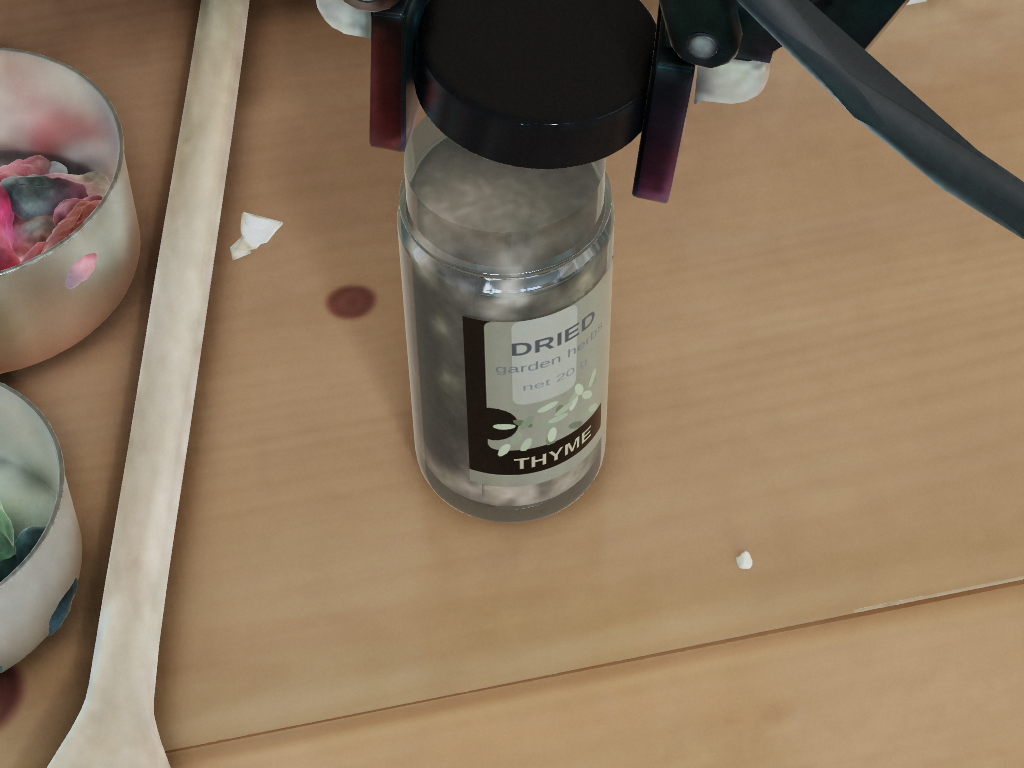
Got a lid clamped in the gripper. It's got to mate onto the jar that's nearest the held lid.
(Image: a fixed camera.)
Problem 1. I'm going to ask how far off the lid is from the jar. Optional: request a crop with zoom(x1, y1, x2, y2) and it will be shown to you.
zoom(280, 0, 770, 490)
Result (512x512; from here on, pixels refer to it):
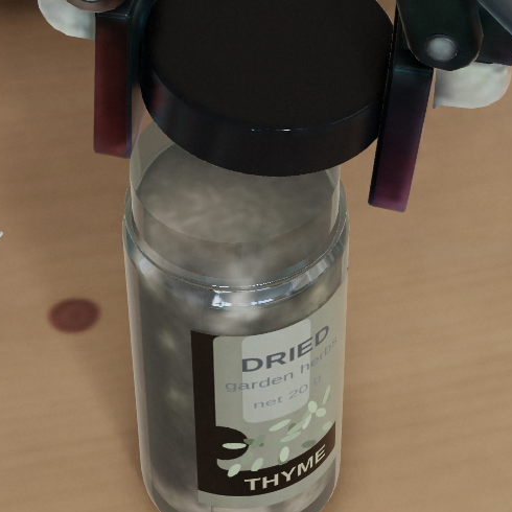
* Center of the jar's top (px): (234, 164)
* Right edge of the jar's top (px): (340, 163)
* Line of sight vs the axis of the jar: 44 deg
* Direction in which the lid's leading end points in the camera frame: [-0.08, 0.62, 0.78]
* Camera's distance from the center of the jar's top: 37.2 cm
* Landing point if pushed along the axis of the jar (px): (266, 110)
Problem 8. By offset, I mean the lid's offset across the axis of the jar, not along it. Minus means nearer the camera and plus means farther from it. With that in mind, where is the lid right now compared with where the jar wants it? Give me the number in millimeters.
+12.9 mm
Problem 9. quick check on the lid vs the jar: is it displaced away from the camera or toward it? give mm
away from the camera, 12.9 mm
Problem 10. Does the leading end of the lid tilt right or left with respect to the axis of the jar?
Left
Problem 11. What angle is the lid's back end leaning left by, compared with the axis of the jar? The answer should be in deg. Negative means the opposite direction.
-5
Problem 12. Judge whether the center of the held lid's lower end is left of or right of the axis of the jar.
Right
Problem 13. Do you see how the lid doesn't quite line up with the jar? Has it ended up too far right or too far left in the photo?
It's ended up too far right.
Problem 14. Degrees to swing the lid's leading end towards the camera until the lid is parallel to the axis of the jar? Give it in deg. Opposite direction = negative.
0
